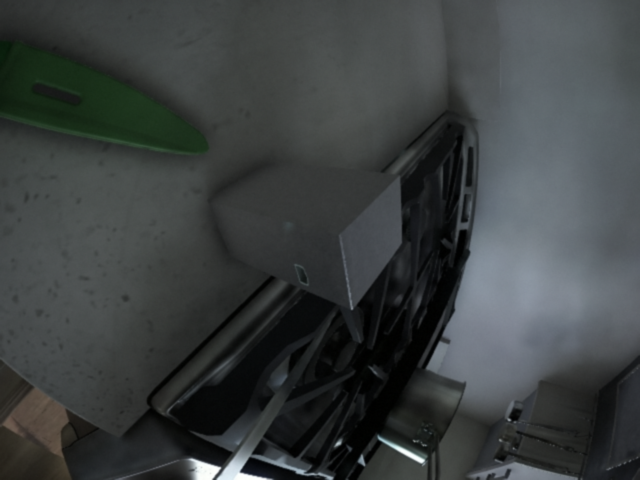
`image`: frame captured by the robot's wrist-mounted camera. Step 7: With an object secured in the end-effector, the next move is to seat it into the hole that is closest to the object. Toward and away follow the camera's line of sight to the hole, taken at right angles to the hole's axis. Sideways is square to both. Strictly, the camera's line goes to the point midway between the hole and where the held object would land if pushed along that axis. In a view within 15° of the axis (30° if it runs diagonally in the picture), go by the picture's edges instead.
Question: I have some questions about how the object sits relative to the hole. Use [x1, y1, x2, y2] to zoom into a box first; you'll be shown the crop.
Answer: [210, 230, 440, 460]
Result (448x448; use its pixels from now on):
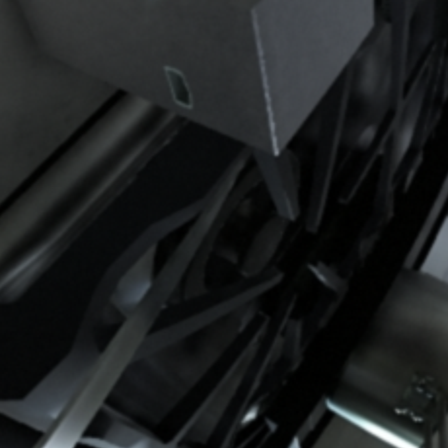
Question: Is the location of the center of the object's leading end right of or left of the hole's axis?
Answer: right
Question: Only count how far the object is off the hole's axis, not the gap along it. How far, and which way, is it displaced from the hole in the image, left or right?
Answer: 17 mm right
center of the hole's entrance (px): [179, 88]
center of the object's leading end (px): [243, 159]
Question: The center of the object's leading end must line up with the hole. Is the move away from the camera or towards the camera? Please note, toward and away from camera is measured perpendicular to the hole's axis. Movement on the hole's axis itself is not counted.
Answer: away
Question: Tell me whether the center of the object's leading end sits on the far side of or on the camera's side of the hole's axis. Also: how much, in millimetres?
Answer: camera's side, 19 mm
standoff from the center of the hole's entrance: 12 mm
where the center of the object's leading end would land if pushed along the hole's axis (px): [283, 110]
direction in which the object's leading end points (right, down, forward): [0.47, -0.62, 0.63]
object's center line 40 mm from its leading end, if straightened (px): [73, 350]
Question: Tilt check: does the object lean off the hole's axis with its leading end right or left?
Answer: left
